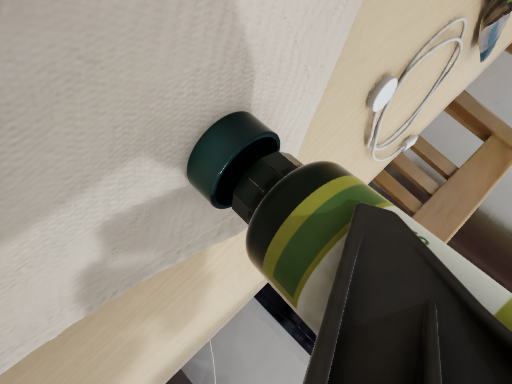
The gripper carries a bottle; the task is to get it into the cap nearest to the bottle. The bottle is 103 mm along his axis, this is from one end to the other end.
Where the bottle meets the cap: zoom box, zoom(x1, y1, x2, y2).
zoom(180, 70, 380, 270)
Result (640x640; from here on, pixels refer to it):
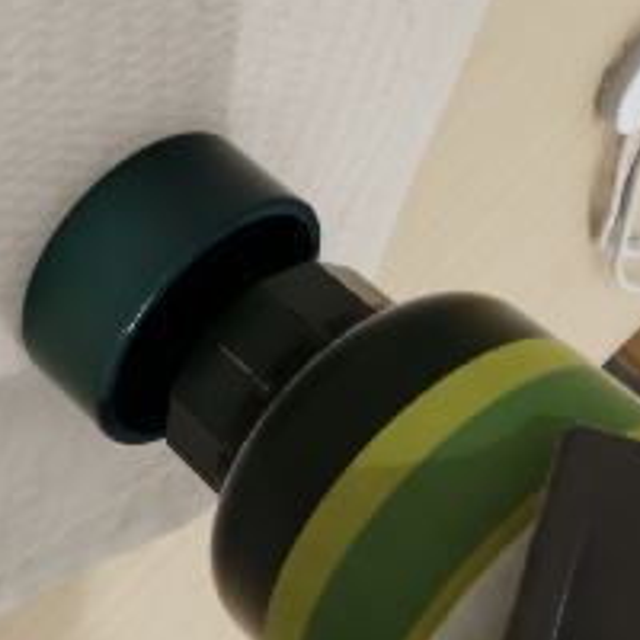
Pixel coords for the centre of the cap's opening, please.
(215, 327)
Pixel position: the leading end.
(270, 370)
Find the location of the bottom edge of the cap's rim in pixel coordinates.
(124, 430)
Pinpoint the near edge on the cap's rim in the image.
(167, 285)
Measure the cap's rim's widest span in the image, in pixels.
274
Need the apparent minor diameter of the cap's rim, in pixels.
117
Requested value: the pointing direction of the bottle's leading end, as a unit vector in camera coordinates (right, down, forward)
[-0.62, -0.57, 0.54]
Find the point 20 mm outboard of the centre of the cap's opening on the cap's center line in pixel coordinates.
(327, 426)
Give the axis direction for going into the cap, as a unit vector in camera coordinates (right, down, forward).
[-0.69, -0.62, 0.38]
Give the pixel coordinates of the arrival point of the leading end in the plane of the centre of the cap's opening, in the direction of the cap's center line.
(229, 334)
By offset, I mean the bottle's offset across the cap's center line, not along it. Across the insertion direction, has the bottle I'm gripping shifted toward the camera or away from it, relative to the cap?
It has shifted away from the camera.
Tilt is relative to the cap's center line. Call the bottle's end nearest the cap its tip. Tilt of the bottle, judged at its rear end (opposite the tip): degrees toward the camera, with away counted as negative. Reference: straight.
10°
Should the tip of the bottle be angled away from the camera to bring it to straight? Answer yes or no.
no
